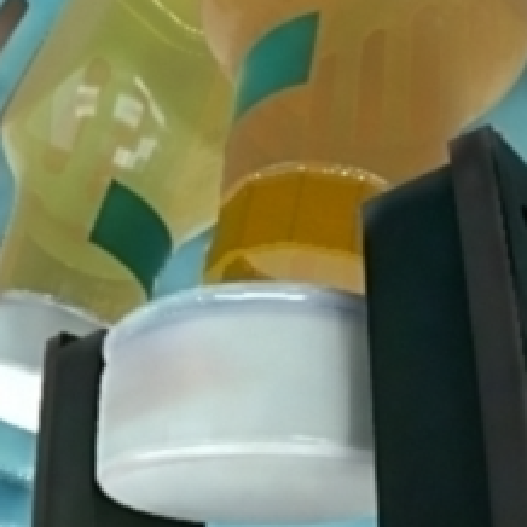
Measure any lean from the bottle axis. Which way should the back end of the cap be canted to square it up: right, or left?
It should be canted left.
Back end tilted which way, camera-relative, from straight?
Away from the camera.
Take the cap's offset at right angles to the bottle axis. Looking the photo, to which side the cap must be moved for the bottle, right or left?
Right
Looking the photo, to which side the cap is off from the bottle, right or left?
Left
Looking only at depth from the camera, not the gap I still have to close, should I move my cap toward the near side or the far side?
Toward the far side.
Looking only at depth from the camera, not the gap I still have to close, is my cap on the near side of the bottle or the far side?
It's on the near side.
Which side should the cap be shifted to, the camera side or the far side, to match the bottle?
The far side, 14.7 mm.
